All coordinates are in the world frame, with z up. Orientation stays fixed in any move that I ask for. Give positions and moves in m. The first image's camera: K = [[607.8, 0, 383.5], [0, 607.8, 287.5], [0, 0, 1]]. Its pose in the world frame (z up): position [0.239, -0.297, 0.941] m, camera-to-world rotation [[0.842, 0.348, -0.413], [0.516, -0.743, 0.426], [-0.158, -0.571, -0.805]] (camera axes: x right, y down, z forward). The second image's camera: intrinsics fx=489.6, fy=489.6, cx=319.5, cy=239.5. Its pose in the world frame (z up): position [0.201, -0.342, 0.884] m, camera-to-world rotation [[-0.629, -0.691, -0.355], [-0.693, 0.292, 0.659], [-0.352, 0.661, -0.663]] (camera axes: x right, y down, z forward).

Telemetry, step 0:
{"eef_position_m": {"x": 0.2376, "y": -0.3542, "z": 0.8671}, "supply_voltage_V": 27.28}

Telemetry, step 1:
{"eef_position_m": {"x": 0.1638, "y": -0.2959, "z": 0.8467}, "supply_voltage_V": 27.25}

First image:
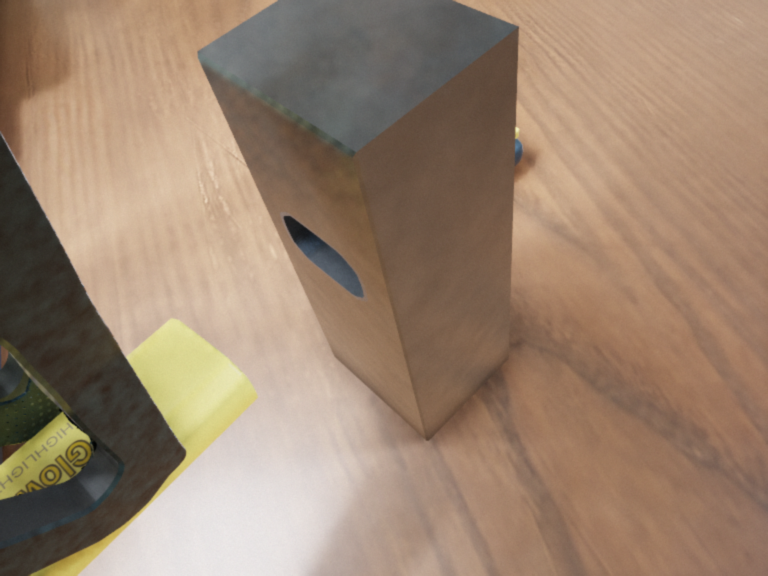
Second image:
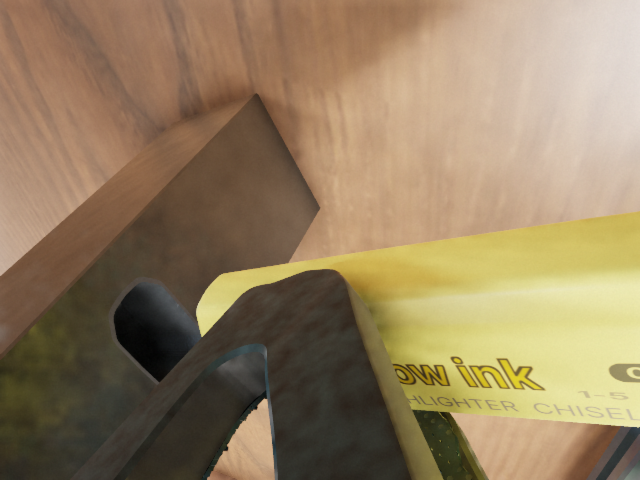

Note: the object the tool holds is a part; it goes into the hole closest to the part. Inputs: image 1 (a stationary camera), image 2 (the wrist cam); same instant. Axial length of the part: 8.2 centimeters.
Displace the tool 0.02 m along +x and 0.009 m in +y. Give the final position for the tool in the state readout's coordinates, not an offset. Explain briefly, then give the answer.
Now at {"x": 0.1638, "y": -0.2959, "z": 0.8467}
Move by {"x": 0.0200, "y": 0.0090, "z": 0.0000}
x: 0.1638 + 0.0200 = 0.1838
y: -0.2959 + 0.0090 = -0.2869
z: 0.8467 + 0.0000 = 0.8467
So: {"x": 0.1838, "y": -0.2869, "z": 0.8467}

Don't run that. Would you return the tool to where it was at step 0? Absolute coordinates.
{"x": 0.2376, "y": -0.3542, "z": 0.8671}

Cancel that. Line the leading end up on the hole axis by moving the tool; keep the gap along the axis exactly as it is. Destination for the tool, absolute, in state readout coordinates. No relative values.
{"x": 0.1583, "y": -0.2945, "z": 0.8422}
